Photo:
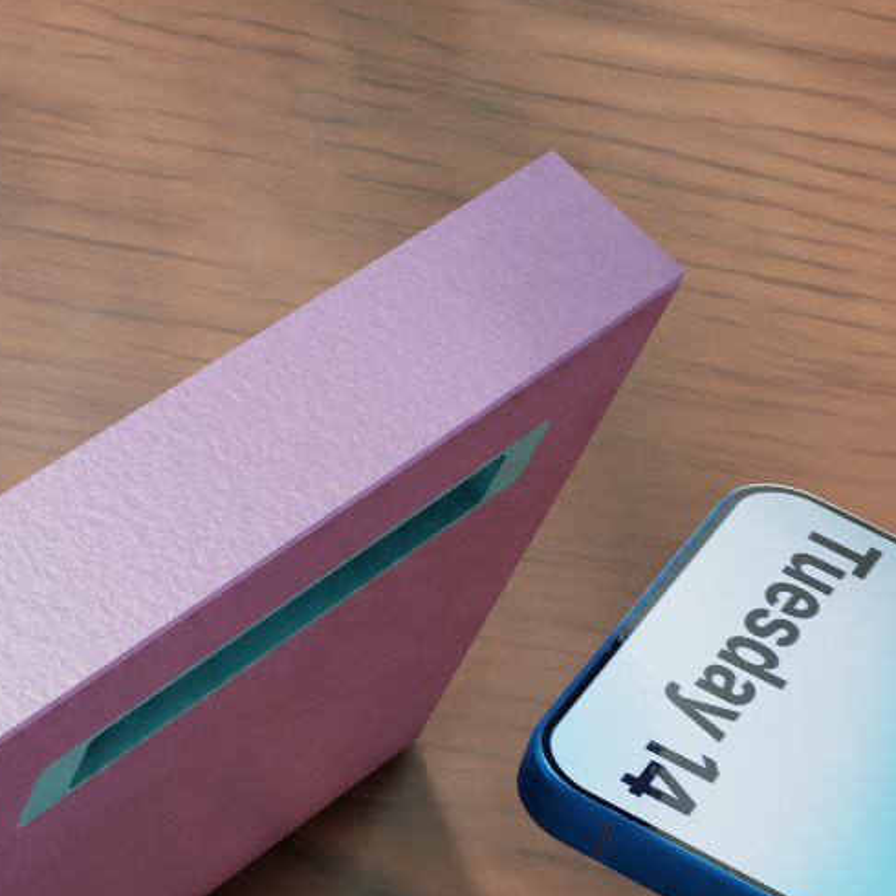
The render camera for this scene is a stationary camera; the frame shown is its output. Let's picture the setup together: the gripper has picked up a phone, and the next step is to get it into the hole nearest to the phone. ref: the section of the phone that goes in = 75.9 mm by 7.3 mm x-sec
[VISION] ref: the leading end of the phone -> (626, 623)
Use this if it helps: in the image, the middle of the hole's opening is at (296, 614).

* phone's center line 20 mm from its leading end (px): (774, 700)
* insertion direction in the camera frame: [-0.69, -0.67, 0.28]
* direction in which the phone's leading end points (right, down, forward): [-0.85, -0.44, 0.27]
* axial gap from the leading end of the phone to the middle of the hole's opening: 34.0 mm
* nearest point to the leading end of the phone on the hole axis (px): (487, 801)
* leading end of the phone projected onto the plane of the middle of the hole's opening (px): (426, 433)
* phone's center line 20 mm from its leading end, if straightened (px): (747, 738)
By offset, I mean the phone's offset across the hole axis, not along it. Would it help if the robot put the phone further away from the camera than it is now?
Yes
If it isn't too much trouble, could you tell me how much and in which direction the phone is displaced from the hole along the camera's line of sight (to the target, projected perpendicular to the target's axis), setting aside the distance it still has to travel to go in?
16.3 mm toward the camera
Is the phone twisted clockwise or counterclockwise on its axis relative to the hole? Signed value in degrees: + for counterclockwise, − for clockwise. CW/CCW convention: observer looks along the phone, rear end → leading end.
-9
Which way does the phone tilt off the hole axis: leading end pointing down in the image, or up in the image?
down
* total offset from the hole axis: 31.8 mm
